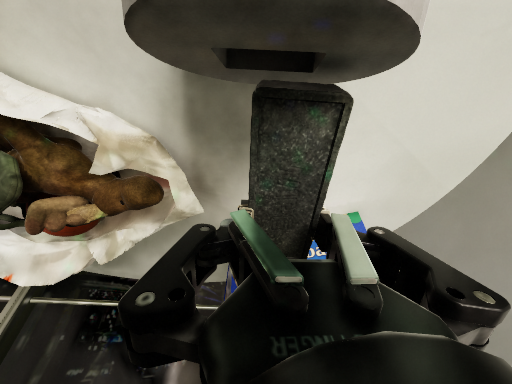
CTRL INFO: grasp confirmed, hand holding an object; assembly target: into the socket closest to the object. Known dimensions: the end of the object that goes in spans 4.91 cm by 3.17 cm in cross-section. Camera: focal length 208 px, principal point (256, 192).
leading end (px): (301, 84)
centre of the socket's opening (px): (268, 61)
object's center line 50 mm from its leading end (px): (288, 169)
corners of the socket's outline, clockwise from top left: (209, 47), (327, 52), (313, 72), (225, 68)
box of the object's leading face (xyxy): [255, 78, 354, 93]
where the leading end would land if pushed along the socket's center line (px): (303, 65)
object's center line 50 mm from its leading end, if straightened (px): (290, 177)

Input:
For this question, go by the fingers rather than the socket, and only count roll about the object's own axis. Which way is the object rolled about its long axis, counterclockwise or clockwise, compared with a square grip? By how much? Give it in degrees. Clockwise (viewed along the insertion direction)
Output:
counterclockwise, 8 deg

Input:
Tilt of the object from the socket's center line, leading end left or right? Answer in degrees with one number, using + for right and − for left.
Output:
+1

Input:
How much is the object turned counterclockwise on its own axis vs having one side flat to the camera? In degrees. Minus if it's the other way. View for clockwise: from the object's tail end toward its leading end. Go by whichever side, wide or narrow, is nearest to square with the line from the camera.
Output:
-6

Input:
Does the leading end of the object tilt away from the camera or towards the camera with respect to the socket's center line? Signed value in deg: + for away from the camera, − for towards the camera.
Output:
-18

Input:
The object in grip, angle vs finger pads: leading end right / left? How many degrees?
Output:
left, 1 deg
